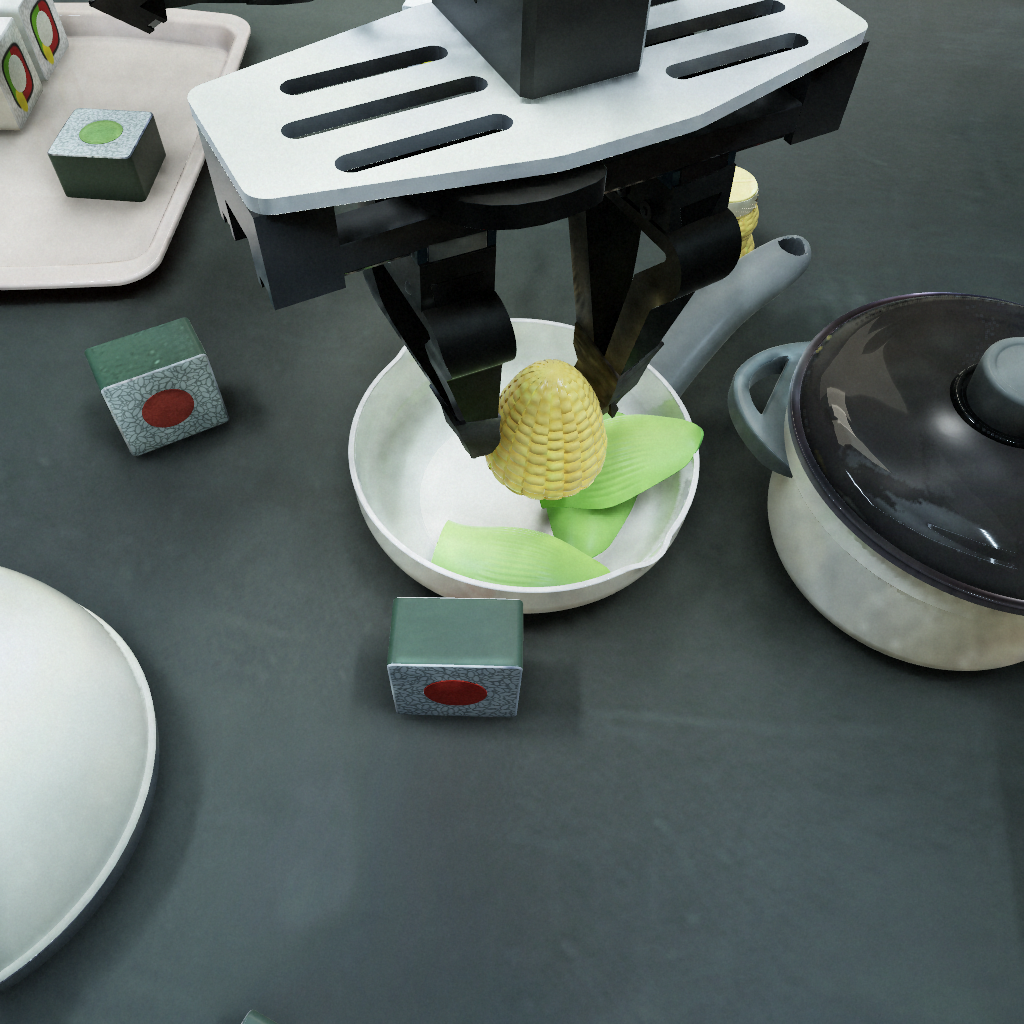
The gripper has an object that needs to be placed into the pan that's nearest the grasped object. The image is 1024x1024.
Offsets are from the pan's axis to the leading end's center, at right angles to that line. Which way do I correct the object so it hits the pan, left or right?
left

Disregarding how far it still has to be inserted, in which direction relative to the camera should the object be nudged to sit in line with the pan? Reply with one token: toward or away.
away

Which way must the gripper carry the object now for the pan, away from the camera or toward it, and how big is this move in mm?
Away from the camera, 9 mm.
